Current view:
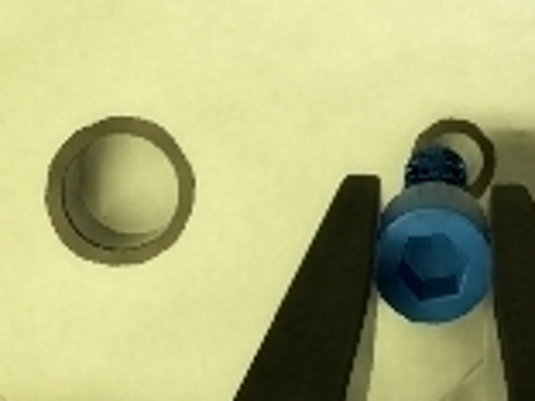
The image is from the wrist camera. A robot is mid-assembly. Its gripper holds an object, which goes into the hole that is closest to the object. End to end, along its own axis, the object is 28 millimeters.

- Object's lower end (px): (436, 174)
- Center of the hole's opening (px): (453, 162)
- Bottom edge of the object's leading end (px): (436, 205)
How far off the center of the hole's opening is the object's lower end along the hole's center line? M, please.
Hard to tell from nearly end-on: roughly 0.0060 to 0.0230 m. A side view would help.
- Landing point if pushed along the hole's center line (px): (435, 143)
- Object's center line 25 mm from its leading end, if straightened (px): (437, 235)
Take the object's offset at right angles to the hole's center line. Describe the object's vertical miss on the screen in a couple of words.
Too far up
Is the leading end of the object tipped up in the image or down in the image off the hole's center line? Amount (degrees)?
Up, 5°
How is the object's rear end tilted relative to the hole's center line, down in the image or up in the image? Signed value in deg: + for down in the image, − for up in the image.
5
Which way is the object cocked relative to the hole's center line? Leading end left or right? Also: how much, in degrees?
Right, 1°
